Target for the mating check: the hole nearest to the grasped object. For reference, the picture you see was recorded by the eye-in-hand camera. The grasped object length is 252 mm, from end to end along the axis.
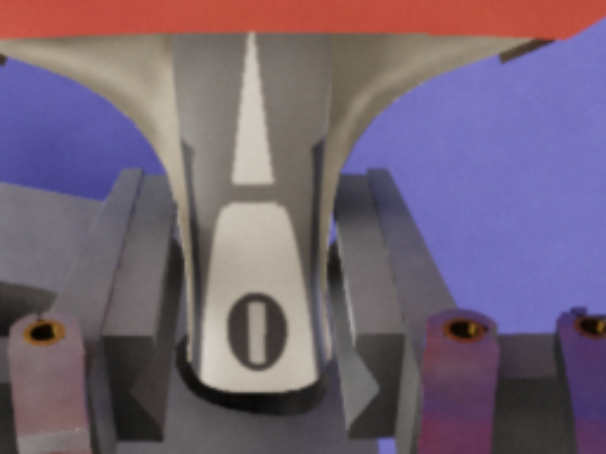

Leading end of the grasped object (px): (258, 351)
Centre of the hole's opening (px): (253, 367)
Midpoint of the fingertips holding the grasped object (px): (255, 221)
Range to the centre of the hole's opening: 21.7 cm
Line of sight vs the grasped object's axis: 32 degrees
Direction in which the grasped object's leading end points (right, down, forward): [-0.06, 0.62, 0.78]
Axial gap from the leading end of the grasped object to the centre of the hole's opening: 6.4 mm
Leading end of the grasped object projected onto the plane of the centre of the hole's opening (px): (252, 367)

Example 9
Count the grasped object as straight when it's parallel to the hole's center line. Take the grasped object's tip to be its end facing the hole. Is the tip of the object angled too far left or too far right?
Too far right

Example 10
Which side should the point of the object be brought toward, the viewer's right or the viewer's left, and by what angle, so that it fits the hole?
The viewer's left, 12°

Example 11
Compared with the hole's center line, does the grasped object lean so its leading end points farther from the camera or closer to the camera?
Farther
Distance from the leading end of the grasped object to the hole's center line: 0.1 mm
